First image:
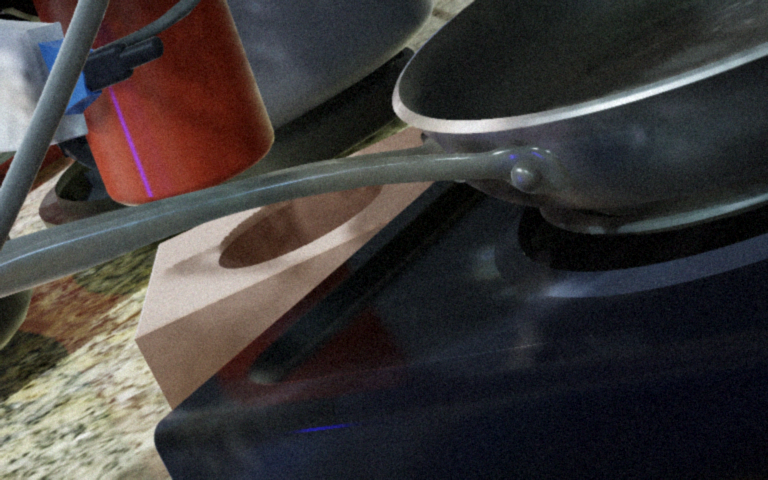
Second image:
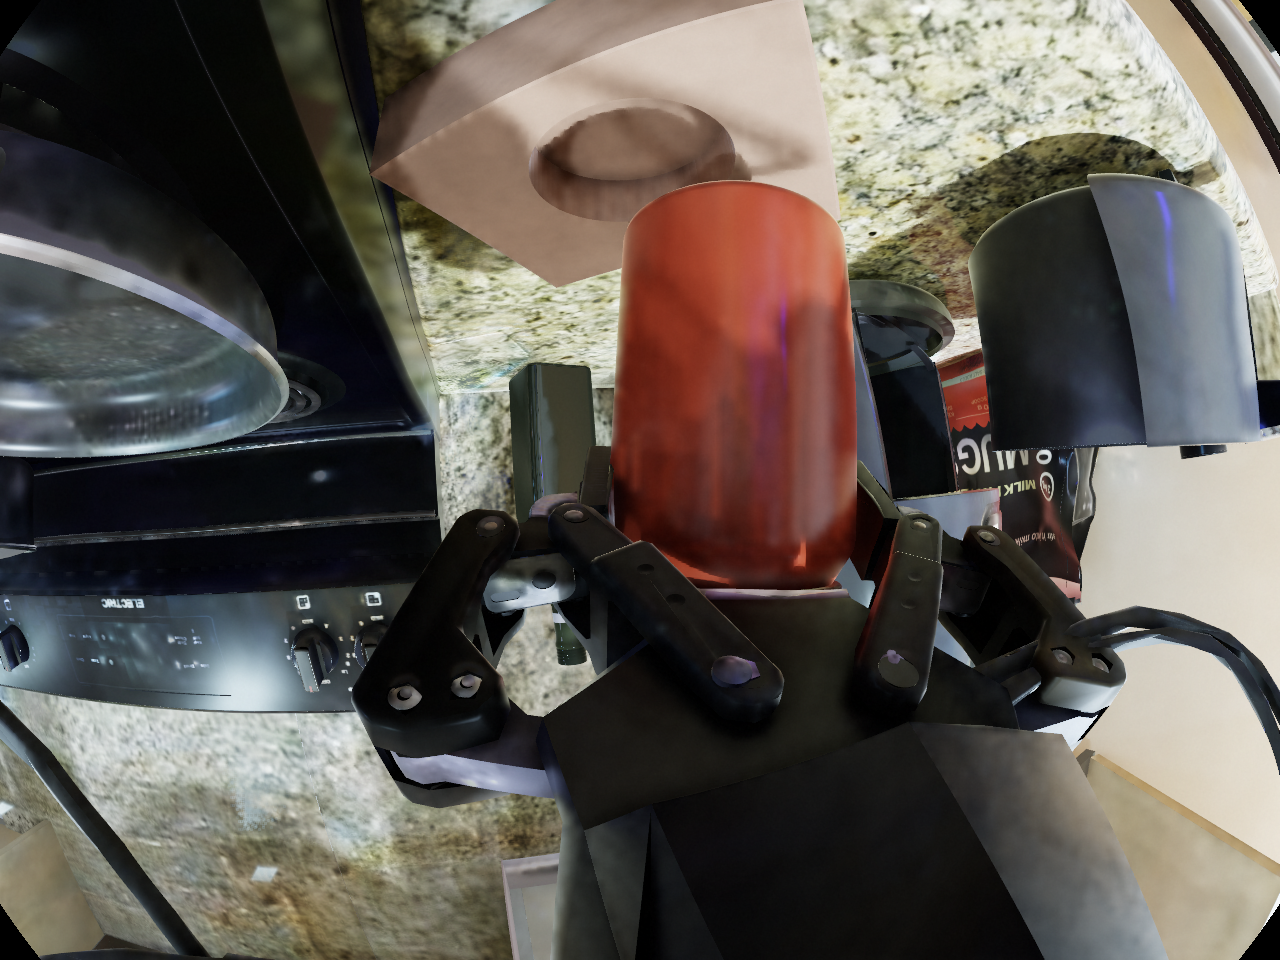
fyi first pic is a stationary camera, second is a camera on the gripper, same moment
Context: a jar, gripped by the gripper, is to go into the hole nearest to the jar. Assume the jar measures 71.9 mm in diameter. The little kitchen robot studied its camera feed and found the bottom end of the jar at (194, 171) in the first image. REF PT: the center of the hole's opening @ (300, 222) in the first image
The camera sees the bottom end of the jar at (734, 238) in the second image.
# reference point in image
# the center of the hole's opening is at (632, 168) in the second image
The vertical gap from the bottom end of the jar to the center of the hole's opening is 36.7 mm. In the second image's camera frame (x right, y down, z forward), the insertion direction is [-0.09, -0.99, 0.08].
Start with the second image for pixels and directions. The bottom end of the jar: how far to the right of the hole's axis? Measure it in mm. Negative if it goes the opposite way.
30.8

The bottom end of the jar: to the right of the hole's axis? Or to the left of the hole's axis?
right

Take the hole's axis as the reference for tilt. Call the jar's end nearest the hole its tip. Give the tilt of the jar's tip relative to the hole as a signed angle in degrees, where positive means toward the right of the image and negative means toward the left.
+8°

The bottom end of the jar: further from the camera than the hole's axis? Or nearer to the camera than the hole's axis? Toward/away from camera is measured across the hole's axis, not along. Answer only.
nearer

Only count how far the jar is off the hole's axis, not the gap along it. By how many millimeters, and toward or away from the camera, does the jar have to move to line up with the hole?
1.8 mm away from the camera.
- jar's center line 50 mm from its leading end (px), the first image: (152, 58)
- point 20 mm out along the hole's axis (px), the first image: (278, 179)
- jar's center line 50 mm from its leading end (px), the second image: (735, 382)
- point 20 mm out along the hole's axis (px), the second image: (637, 211)
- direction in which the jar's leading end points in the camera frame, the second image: [0.04, -1.00, 0.08]
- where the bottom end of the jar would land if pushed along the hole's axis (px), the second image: (717, 154)
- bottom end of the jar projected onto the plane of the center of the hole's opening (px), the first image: (234, 249)

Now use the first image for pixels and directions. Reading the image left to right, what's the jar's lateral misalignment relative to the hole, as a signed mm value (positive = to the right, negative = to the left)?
-29.0 mm

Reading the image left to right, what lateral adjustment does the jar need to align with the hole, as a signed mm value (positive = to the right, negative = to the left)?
+29.0 mm

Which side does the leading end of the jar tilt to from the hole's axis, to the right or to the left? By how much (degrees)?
left, 7 degrees

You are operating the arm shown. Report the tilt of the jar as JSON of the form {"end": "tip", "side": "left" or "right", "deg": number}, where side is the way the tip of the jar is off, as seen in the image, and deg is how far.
{"end": "tip", "side": "left", "deg": 7}
